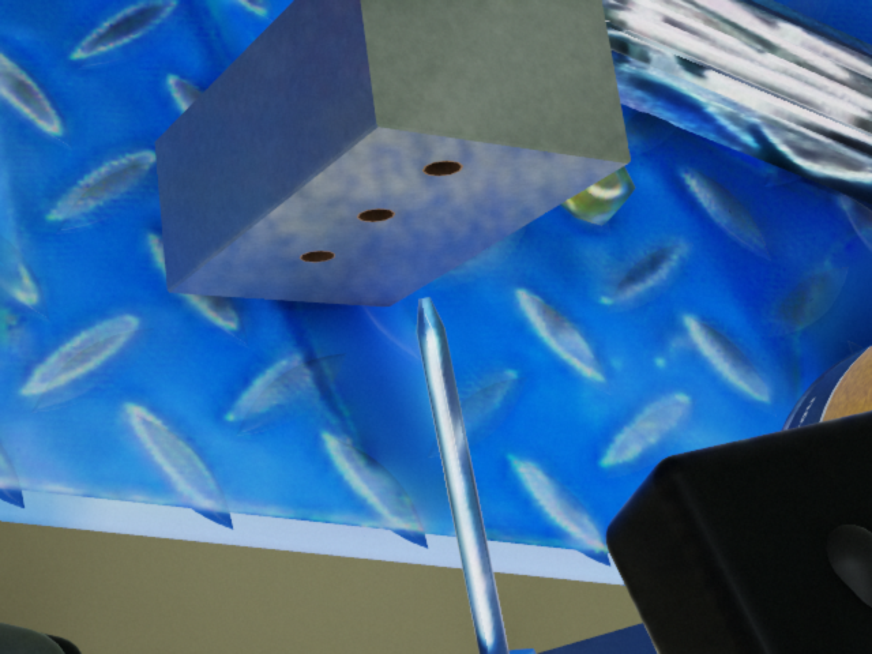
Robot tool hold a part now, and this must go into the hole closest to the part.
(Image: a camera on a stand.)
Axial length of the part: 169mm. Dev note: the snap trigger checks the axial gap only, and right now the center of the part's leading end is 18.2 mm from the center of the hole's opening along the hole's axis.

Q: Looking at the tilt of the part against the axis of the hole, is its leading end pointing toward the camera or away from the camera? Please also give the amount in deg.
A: toward, 11°
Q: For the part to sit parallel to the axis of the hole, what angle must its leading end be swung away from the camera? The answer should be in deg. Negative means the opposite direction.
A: 11
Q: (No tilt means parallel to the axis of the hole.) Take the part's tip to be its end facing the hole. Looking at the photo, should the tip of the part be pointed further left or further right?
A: It should be pointed further right.
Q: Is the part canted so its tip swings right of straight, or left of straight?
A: Left
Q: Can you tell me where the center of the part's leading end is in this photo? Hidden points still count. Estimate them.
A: (424, 298)
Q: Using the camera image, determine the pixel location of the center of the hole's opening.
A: (376, 215)
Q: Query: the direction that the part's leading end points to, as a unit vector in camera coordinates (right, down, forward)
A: [-0.20, -0.98, 0.08]
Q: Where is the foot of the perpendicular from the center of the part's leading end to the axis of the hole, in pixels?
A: (387, 301)
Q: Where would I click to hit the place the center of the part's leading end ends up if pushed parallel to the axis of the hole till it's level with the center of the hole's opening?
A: (412, 212)
